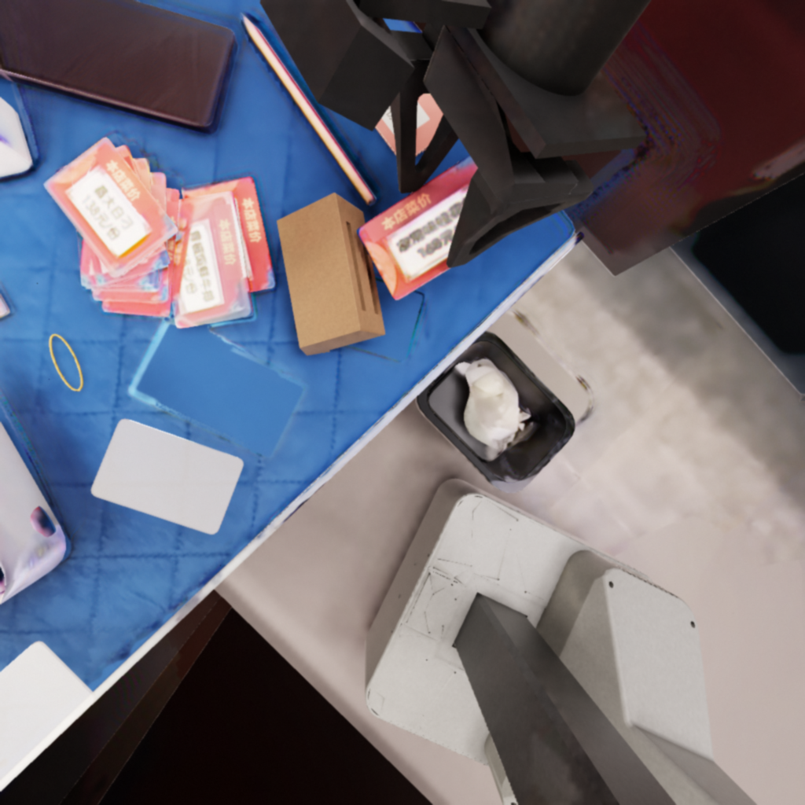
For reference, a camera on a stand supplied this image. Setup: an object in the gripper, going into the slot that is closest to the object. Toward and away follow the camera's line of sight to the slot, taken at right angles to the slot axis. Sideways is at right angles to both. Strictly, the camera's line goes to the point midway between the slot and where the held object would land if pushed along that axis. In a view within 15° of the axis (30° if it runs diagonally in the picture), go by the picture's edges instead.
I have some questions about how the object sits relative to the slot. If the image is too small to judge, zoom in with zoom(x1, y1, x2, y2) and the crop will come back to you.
zoom(270, 150, 480, 360)
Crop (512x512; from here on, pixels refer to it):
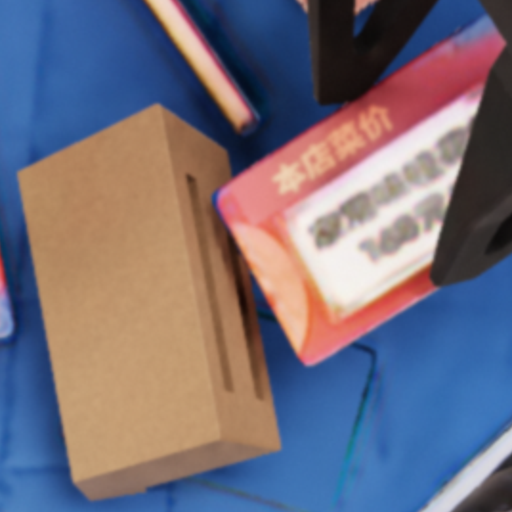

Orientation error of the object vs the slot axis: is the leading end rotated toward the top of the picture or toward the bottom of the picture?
Down

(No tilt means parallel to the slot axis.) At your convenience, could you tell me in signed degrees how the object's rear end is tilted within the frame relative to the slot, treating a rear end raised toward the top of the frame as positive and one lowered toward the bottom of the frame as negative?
+11.6°

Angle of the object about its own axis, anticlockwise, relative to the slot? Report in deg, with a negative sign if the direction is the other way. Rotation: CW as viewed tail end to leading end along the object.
-1.7

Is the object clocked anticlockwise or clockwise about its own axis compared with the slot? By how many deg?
1.7 deg clockwise

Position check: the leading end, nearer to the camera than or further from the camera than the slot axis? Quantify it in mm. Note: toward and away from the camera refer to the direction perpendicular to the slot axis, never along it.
2.5 mm further

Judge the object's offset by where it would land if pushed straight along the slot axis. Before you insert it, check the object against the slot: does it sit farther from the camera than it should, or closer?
Farther

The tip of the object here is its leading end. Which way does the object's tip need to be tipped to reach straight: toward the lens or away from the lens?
Away from the lens, by 22.3°.
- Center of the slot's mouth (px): [210, 283]
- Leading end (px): [256, 282]
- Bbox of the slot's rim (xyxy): [185, 172, 234, 393]
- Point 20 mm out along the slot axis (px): [274, 259]
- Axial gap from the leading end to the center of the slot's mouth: 11.8 mm
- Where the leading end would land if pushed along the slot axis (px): [219, 295]
